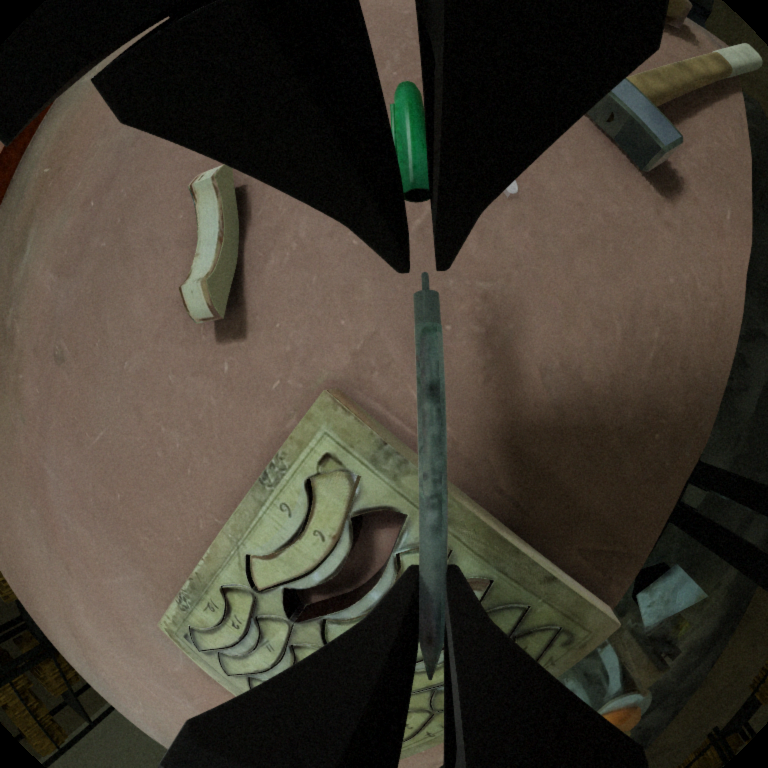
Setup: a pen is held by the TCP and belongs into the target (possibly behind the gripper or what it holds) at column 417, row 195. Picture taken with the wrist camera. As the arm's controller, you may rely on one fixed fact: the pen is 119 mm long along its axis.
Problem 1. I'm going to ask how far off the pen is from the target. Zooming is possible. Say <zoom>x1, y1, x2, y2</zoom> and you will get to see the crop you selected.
<zoom>320, 170, 570, 420</zoom>
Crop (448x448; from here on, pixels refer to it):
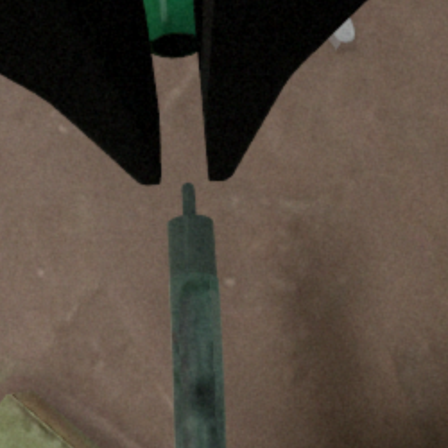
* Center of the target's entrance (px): (175, 45)
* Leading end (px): (187, 183)
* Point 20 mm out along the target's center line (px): (184, 162)
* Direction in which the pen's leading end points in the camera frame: [-0.02, -0.99, 0.16]
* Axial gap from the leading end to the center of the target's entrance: 21.0 mm
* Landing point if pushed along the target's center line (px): (178, 66)

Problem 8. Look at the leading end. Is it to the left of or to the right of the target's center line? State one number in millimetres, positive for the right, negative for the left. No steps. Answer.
0.3

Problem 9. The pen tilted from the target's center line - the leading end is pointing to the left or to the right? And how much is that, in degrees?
0°

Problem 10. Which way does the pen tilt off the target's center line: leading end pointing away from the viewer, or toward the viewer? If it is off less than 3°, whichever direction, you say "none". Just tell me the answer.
Away

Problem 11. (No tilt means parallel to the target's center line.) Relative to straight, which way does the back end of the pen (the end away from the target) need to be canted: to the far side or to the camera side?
Far side

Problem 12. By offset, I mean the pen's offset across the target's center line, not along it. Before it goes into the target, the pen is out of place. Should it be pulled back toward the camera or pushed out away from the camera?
Pulled back
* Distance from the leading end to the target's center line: 7.5 mm
